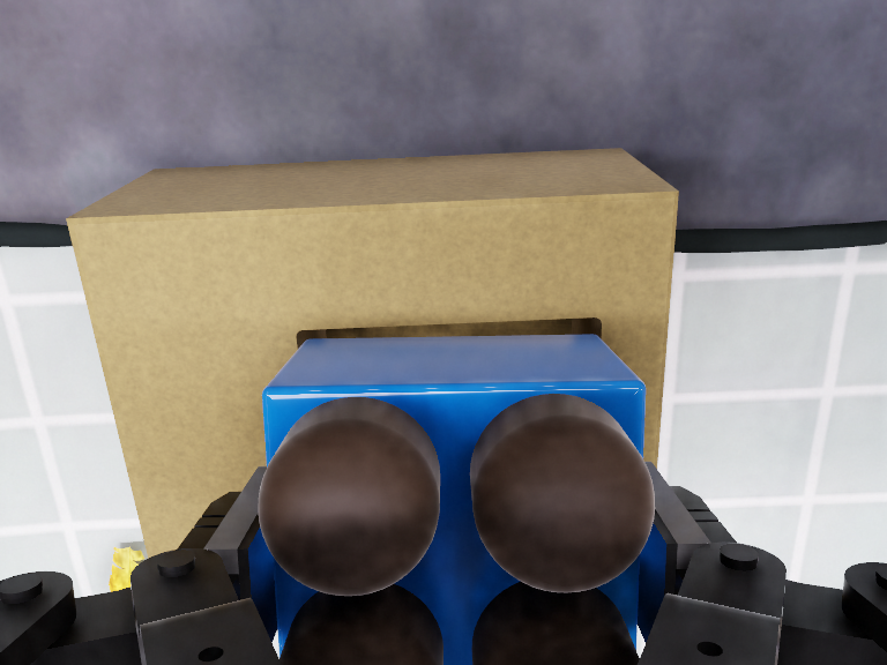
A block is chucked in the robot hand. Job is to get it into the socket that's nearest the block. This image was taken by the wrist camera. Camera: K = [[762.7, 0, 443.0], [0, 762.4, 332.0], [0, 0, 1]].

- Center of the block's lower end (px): [453, 475]
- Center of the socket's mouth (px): [454, 455]
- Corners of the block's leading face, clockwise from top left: [303, 338], [599, 333], [593, 603], [318, 607]
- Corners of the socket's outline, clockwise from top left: [295, 330], [602, 317], [592, 563], [326, 574]
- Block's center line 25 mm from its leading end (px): [455, 527]
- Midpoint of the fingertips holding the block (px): [454, 513]
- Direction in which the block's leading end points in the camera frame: [0.00, -0.20, 0.98]
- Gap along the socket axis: 7.4 mm
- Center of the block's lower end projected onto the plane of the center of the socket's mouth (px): [452, 457]
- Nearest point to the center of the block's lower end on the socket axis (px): [454, 473]

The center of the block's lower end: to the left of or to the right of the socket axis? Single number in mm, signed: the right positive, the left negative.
-0.3

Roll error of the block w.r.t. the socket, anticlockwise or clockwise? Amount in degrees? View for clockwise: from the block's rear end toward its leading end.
1.5 degrees clockwise

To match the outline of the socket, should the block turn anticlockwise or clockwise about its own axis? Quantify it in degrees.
1.5 degrees anticlockwise

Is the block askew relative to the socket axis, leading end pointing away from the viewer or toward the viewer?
Away

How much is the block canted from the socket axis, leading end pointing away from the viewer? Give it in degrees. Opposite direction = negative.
11.6
